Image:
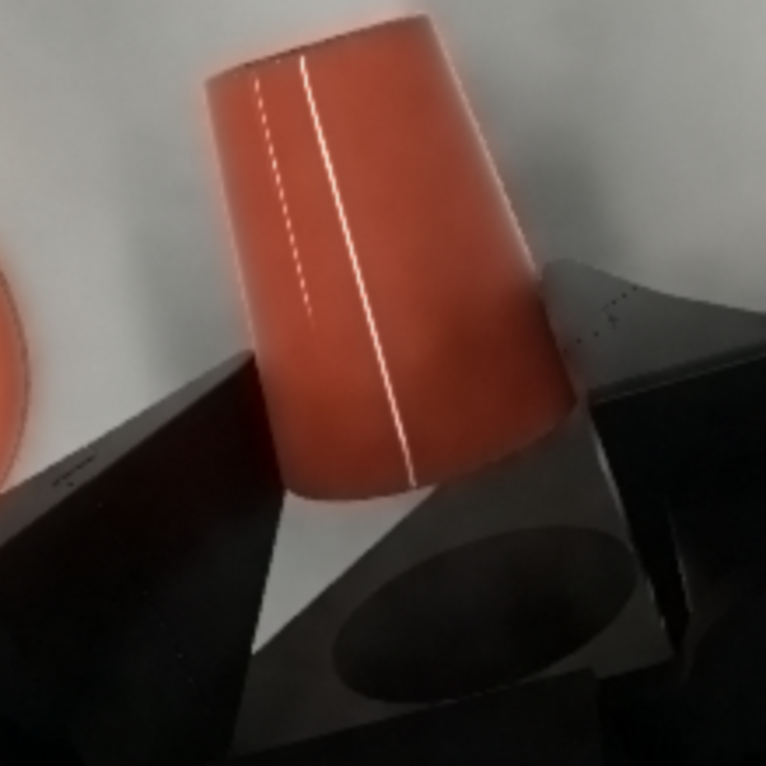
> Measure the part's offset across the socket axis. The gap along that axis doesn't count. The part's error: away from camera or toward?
Away from the camera.
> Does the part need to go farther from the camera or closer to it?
Closer to the camera, by 2 mm.
